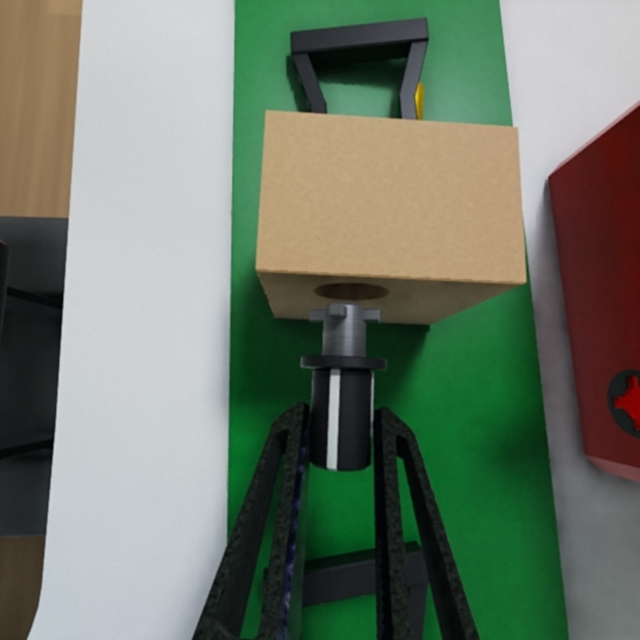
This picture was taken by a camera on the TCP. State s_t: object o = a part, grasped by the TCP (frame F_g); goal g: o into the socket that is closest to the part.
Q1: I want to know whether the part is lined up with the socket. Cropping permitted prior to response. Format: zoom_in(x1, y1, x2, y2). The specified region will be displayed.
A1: zoom_in(210, 260, 590, 640)
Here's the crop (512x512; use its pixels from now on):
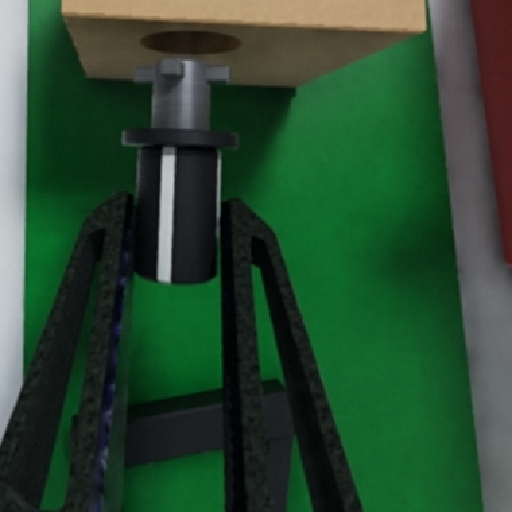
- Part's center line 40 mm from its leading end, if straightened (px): x=177, y=255
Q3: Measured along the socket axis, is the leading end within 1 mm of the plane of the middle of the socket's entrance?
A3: No
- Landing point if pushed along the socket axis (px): x=183, y=29
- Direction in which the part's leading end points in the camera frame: [0.04, -0.99, 0.15]
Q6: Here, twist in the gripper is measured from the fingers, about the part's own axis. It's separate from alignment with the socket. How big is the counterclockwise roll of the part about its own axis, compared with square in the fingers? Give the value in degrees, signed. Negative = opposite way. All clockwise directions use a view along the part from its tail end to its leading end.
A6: -33
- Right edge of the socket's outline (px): x=242, y=44
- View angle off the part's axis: 79 deg
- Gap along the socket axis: 7.1 mm
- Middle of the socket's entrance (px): x=190, y=43
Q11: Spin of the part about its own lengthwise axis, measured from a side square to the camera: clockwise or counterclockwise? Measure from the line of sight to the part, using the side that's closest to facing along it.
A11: Clockwise
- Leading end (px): x=182, y=61
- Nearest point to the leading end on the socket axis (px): x=189, y=72
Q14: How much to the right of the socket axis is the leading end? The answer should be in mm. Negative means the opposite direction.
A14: -1.7
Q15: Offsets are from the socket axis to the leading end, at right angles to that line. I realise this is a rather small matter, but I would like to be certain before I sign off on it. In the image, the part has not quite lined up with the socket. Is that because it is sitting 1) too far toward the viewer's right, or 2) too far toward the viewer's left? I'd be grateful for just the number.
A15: 2
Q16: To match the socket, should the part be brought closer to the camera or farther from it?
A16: Farther
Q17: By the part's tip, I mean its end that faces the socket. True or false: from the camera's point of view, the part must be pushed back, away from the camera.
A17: True
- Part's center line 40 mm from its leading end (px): x=175, y=255
